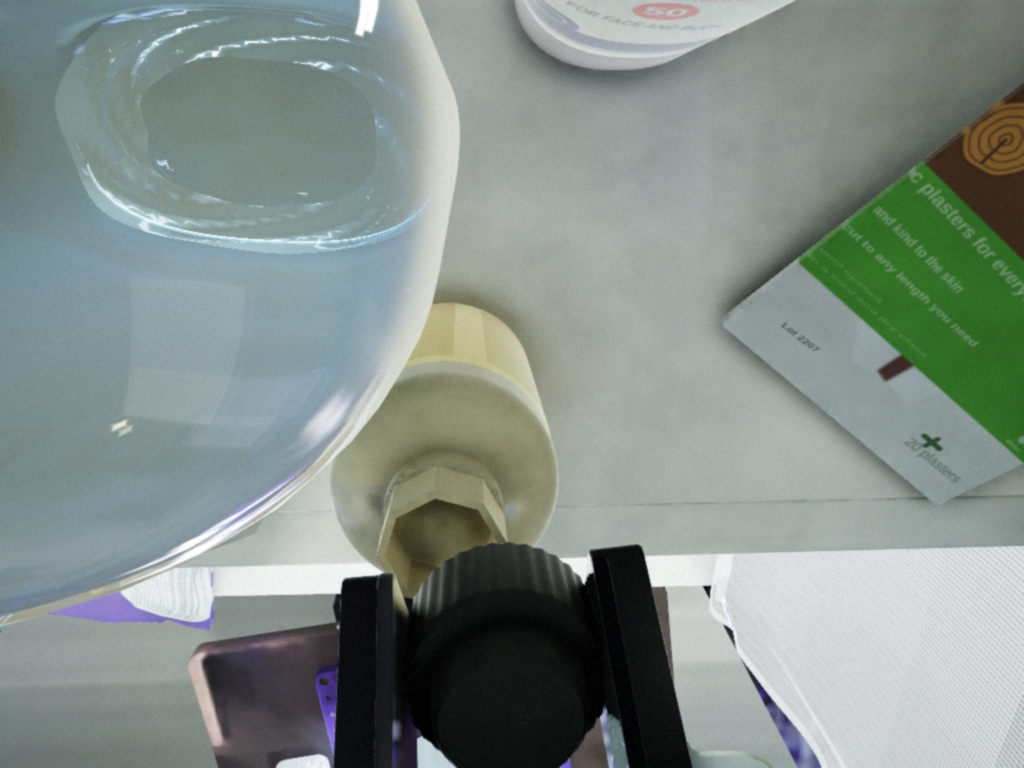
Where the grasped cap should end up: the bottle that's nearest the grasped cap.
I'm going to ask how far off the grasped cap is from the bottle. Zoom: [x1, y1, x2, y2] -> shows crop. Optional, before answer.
[250, 348, 670, 768]
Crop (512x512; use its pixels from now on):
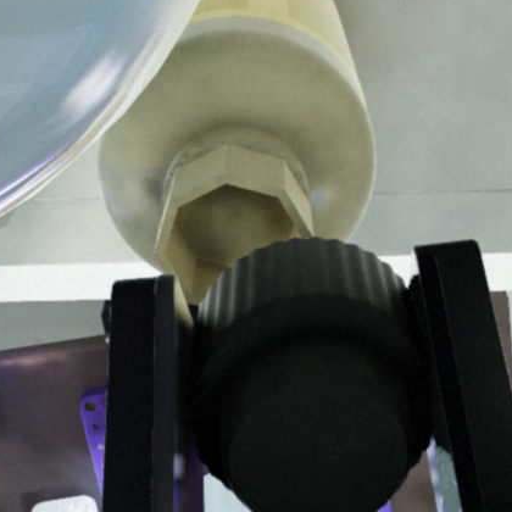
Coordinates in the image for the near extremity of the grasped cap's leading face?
(307, 234)
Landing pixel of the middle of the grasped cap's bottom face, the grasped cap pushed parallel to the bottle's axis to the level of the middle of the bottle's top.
(300, 250)
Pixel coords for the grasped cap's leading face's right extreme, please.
(422, 336)
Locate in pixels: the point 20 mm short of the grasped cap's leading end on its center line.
(317, 454)
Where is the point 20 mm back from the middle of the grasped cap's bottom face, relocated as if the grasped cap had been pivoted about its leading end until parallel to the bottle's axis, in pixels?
(317, 459)
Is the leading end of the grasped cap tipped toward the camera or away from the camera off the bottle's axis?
Away
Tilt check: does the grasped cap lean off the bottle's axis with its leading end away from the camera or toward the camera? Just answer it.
Away
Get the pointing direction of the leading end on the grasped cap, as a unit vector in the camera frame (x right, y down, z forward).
[-0.06, -0.26, 0.96]
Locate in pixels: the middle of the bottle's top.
(233, 247)
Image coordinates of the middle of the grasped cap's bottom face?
(307, 339)
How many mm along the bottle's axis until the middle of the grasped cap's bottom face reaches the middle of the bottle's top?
21.1 mm
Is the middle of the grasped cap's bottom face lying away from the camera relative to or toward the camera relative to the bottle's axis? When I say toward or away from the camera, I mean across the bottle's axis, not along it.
Away
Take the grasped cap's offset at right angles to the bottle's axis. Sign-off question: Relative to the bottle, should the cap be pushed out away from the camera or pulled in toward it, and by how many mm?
In toward the camera, 0.8 mm
